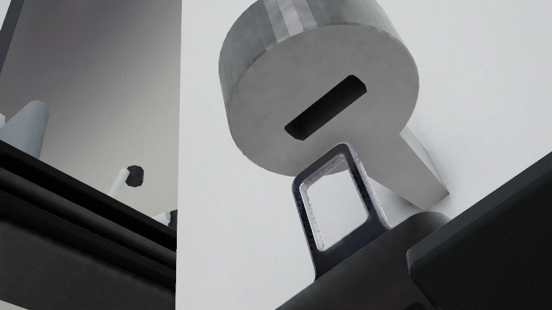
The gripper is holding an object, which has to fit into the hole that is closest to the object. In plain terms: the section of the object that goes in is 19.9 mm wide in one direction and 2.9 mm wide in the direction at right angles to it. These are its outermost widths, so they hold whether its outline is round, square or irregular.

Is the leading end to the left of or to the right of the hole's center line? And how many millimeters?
Left, 6 mm

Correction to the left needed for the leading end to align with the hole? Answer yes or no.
No

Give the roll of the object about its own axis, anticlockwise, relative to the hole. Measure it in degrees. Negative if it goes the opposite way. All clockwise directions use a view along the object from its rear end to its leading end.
-1.6

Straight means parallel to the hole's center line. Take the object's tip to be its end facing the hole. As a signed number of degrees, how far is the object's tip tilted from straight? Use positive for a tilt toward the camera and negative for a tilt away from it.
-5.4°

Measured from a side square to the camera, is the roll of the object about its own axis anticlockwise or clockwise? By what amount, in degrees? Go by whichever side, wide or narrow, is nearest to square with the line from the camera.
Anticlockwise, 22.8°

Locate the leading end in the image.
x=319, y=161

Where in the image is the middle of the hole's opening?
x=325, y=109

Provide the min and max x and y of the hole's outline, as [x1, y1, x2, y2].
[284, 75, 366, 140]

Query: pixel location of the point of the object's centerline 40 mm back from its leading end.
x=362, y=278

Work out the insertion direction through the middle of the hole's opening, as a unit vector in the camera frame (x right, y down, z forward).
[-0.18, -0.68, 0.71]

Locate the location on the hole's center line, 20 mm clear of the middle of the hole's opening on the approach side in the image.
x=344, y=157

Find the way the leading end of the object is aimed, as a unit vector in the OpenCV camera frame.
[-0.17, -0.61, 0.78]

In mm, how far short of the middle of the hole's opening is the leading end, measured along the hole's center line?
18 mm

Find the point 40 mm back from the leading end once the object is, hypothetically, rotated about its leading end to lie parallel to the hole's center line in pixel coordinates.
x=363, y=289

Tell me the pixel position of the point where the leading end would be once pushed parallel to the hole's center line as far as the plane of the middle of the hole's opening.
x=305, y=118
